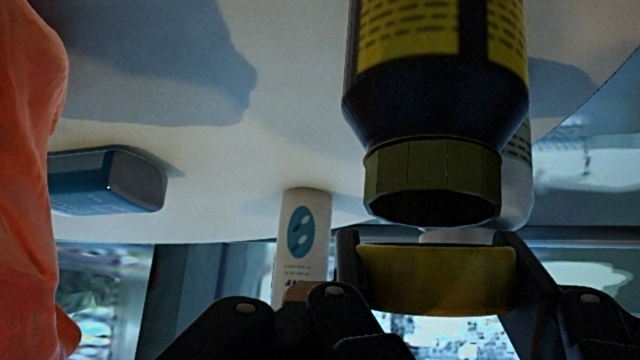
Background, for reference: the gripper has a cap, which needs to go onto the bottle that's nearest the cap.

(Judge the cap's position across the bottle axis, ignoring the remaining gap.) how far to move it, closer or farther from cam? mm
closer, 3.5 mm

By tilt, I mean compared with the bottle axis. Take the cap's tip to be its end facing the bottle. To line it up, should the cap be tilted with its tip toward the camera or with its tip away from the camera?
Tilt it 16° with its tip away from the camera.

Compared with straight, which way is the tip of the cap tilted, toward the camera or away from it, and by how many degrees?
Toward the camera, 16°
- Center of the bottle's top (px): (431, 210)
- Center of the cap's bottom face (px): (432, 243)
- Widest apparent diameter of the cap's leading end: 161 px
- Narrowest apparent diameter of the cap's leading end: 5 px
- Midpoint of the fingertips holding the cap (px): (422, 257)
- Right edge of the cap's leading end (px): (515, 246)
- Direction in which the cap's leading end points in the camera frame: [0.02, -1.00, 0.08]
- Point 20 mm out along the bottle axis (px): (430, 286)
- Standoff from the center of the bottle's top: 8.1 mm
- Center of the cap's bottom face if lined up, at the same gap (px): (431, 240)
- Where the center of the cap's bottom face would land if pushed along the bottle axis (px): (433, 214)
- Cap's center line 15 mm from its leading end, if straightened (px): (432, 300)
